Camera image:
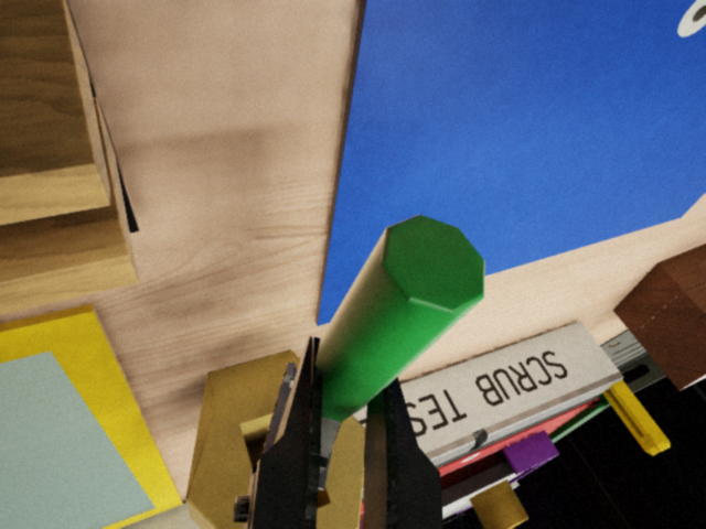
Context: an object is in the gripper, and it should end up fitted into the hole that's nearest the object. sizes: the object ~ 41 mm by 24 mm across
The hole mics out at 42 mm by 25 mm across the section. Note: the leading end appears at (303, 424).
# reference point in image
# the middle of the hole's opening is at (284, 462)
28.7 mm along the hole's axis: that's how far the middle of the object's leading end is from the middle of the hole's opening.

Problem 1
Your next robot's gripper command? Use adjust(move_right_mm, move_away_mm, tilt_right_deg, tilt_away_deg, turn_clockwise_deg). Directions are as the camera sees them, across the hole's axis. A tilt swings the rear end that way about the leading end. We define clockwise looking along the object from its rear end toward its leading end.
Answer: adjust(-2.7, -6.0, -7, 5, -33)
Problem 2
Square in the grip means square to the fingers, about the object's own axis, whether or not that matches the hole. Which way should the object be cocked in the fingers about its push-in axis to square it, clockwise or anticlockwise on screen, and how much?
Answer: anticlockwise, 10°
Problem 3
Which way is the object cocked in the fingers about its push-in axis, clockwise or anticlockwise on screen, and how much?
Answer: clockwise, 10°
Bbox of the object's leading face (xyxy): [255, 364, 344, 491]
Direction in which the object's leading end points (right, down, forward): [-0.29, 0.52, 0.80]
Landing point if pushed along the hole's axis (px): (294, 449)
